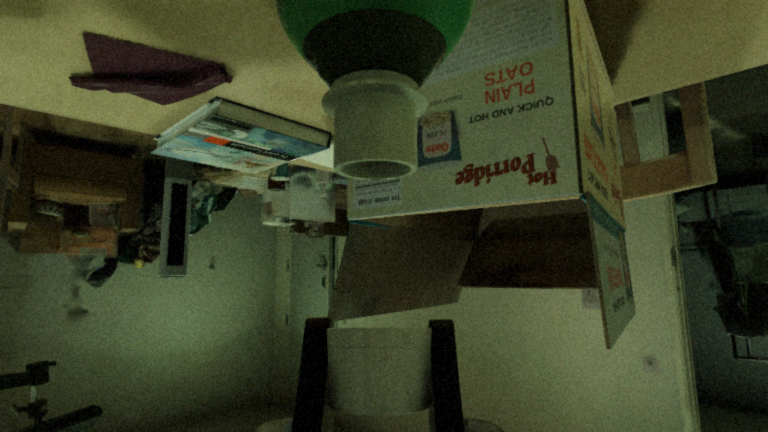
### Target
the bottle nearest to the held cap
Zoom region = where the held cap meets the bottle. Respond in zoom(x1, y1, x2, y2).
zoom(190, 2, 620, 432)
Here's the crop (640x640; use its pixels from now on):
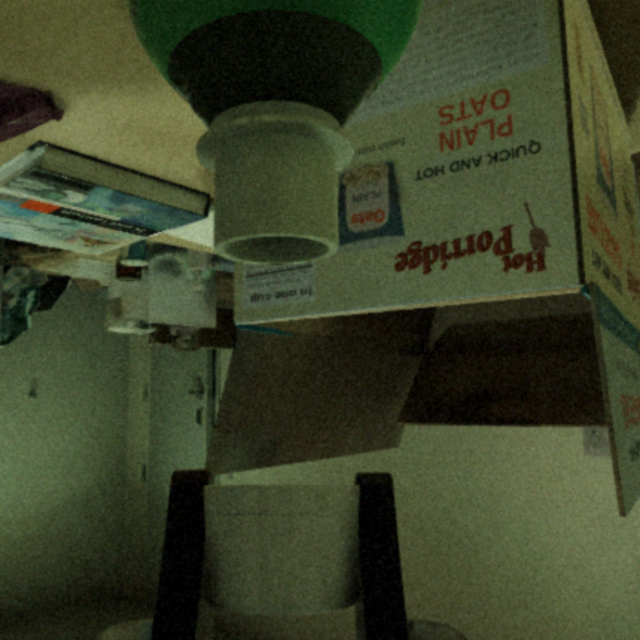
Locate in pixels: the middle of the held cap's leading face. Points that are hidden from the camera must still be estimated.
x=282, y=484
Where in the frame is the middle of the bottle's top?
x=276, y=251
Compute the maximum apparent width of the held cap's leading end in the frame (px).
157 px
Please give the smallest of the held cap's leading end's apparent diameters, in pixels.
2 px
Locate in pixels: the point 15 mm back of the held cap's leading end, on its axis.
x=282, y=566
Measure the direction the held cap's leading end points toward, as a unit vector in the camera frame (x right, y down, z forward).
[0.00, -0.96, 0.26]
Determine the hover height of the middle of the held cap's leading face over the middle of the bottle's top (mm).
46.3 mm
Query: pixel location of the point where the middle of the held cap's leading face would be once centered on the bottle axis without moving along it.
x=278, y=487
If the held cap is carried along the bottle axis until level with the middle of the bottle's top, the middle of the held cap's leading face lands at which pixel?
x=279, y=254
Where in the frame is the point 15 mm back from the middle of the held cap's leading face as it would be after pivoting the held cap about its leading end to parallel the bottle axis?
x=282, y=564
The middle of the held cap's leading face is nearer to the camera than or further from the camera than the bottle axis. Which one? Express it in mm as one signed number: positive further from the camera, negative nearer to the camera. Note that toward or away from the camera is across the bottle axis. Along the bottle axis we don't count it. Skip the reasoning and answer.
3.2
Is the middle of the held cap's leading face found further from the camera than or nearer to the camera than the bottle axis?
Further
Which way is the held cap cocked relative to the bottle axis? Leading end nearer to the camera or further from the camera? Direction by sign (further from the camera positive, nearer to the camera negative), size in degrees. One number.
7
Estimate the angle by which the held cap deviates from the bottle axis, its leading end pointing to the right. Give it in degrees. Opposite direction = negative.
1
